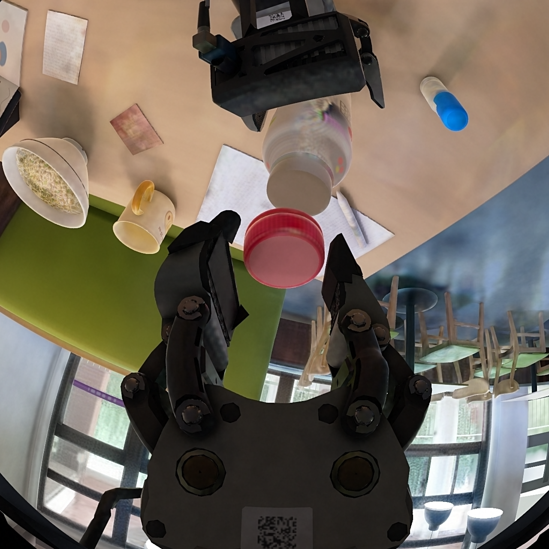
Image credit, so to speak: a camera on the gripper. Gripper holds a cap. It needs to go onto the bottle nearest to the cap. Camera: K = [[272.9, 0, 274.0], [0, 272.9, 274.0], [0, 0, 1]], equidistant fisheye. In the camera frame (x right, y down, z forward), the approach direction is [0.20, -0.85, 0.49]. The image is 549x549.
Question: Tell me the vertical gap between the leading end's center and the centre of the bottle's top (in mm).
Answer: 29
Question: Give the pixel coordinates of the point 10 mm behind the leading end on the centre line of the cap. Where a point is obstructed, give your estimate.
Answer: (284, 252)
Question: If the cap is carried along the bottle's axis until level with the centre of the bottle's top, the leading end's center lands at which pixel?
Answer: (292, 201)
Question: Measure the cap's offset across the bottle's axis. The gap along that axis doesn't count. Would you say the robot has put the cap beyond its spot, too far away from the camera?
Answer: Yes
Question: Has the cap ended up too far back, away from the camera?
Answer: Yes
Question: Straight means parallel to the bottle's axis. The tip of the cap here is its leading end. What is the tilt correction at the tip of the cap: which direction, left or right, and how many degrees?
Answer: Right, 8°
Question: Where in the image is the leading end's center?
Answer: (284, 240)
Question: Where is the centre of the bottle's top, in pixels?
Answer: (298, 195)
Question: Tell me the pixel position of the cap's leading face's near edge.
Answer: (289, 207)
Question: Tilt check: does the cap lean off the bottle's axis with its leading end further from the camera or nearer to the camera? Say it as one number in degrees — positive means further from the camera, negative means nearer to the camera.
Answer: 15
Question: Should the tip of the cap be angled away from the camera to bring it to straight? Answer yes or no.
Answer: no
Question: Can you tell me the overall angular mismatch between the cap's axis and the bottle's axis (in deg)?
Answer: 17
